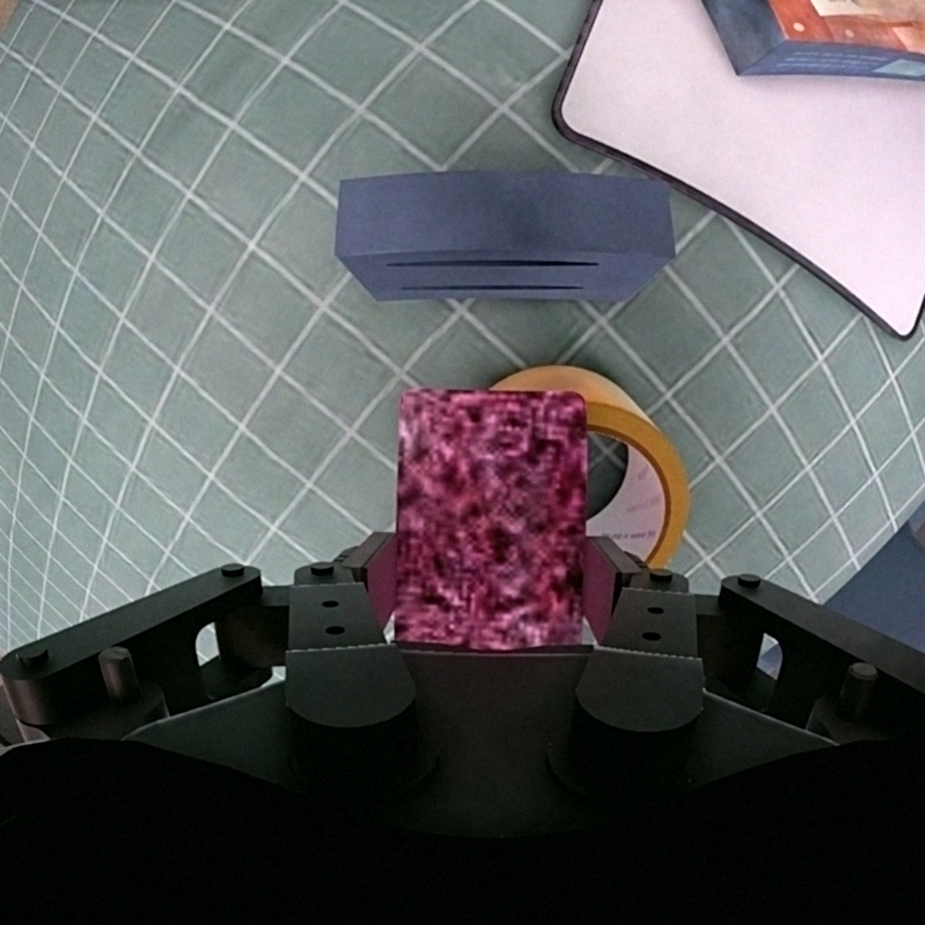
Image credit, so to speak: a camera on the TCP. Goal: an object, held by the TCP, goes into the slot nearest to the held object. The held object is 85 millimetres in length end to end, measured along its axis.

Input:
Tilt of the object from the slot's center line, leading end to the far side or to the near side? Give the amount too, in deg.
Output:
10° to the far side
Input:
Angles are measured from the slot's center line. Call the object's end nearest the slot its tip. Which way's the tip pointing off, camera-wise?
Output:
Away from the camera.
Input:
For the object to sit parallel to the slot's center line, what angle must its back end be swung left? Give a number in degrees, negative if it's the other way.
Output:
-1
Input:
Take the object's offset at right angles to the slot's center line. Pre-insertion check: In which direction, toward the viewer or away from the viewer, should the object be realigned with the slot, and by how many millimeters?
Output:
Away from the viewer, 2.6 mm
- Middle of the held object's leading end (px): (493, 389)
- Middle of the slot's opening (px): (492, 287)
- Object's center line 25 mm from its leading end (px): (492, 473)
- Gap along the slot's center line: 32.4 mm
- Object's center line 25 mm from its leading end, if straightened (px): (493, 473)
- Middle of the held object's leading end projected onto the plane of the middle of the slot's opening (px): (492, 285)
